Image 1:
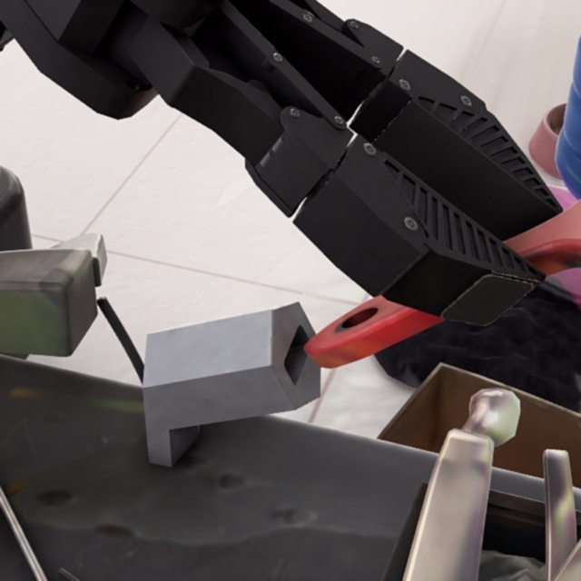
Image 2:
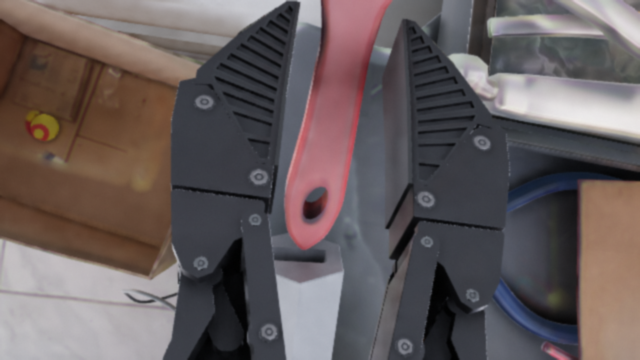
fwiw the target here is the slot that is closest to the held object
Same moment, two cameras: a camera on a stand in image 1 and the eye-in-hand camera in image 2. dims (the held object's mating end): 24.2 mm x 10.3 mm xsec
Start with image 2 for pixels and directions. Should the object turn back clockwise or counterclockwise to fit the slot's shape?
counterclockwise
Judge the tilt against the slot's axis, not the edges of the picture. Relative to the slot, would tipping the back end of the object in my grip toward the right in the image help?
No
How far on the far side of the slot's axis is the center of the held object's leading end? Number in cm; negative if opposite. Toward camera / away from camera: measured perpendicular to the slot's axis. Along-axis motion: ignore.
0.04
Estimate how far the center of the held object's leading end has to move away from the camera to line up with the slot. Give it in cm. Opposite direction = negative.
-0.04
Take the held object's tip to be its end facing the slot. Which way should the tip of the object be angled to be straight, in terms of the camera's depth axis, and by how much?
Toward the camera, 17°
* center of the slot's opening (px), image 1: (297, 354)
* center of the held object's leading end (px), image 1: (310, 355)
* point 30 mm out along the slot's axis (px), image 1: (368, 341)
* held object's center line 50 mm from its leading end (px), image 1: (410, 308)
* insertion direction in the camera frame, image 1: [-0.87, 0.18, 0.45]
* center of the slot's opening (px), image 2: (298, 254)
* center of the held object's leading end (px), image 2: (303, 243)
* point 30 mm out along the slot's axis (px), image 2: (304, 195)
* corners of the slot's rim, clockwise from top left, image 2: (270, 246), (325, 249), (327, 263), (270, 260)
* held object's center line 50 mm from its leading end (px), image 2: (322, 157)
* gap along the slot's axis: 0.58 cm
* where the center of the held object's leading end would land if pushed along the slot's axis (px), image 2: (302, 254)
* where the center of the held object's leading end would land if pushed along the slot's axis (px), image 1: (296, 357)
